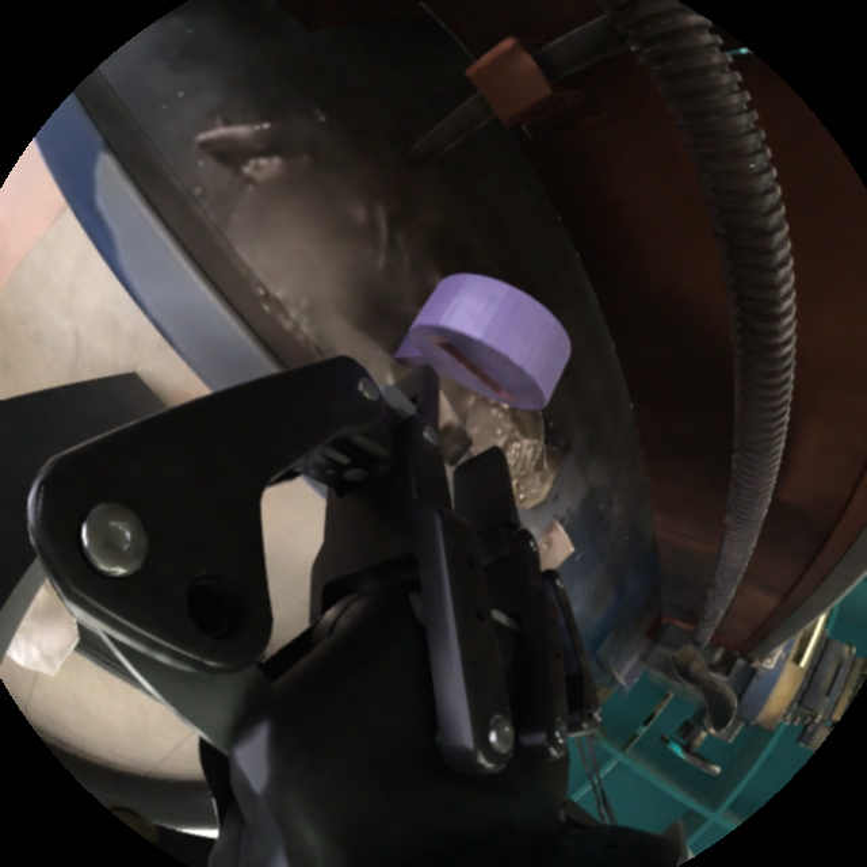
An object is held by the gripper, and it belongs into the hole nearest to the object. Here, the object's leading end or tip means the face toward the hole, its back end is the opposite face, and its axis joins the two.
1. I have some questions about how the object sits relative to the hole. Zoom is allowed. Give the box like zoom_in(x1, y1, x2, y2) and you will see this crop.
zoom_in(380, 310, 560, 490)
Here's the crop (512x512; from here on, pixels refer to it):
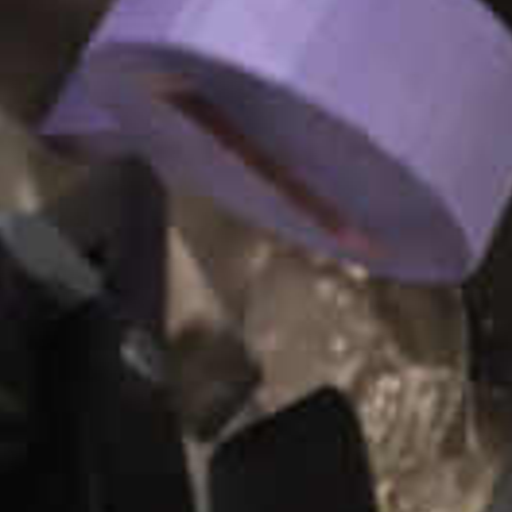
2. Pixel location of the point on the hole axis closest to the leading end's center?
(200,302)
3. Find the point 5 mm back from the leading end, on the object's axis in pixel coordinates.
(179,322)
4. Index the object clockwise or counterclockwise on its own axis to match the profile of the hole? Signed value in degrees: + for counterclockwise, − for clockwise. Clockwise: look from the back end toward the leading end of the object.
21
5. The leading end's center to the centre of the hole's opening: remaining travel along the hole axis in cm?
2.13 cm
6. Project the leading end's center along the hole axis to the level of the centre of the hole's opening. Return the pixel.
(281,156)
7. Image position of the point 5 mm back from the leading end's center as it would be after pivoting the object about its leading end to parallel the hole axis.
(185,327)
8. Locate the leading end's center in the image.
(204,293)
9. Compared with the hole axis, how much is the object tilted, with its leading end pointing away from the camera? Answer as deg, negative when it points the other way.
4
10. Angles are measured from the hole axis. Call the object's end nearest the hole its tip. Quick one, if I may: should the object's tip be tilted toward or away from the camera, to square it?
Toward
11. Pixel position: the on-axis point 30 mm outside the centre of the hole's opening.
(169,357)
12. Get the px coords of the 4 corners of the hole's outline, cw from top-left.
(156,92), (196,91), (377,247), (334,239)
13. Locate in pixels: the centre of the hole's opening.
(272,172)
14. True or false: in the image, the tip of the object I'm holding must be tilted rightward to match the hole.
False
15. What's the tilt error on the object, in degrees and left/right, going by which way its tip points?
11° right
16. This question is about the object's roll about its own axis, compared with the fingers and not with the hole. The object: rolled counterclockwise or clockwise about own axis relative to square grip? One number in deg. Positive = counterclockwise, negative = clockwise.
-24
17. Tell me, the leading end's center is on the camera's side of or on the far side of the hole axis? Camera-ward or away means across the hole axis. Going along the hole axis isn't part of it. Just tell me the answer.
camera's side
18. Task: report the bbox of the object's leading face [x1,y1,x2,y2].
[121, 192, 272, 377]
